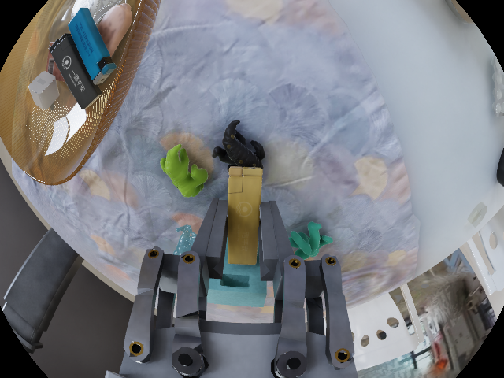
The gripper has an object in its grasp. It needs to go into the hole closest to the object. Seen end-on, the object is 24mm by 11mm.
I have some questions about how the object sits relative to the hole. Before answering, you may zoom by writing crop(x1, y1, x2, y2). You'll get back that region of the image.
crop(130, 150, 320, 340)
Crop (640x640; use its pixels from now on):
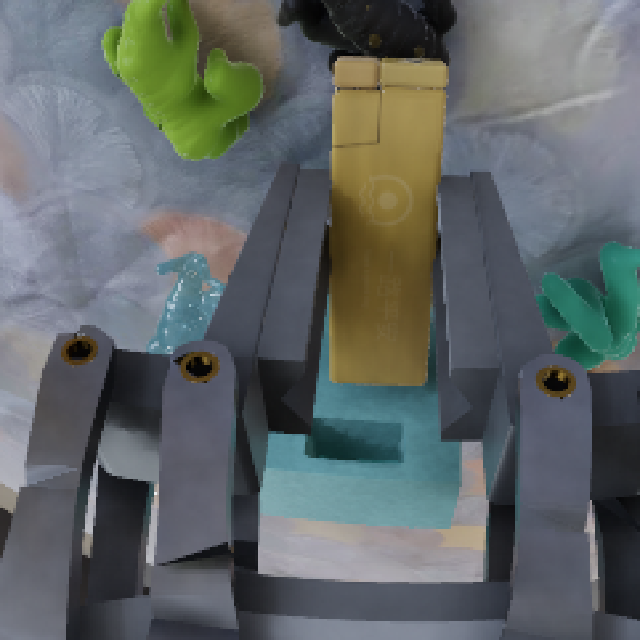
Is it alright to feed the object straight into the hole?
Not yet. Swing the object's back end 2° left and 20° closer to the camera, pivoting on its leading end. Turn it 4° clockwise, as seen from its back end. Shift the object 0.0058 m left and 0.0149 m closer to the camera. Then slide it straight in.
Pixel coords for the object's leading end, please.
(377, 375)
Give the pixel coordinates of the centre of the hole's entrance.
(356, 440)
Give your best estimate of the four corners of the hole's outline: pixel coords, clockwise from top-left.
(309, 416), (407, 423), (405, 464), (303, 456)
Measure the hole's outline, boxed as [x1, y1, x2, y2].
[303, 416, 407, 464]
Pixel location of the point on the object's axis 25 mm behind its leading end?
(381, 290)
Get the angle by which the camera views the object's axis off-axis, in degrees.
55
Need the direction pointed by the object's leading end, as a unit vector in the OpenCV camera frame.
[-0.05, 0.97, 0.23]
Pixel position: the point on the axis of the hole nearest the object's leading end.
(355, 424)
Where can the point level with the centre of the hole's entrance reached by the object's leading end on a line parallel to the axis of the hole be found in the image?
(377, 392)
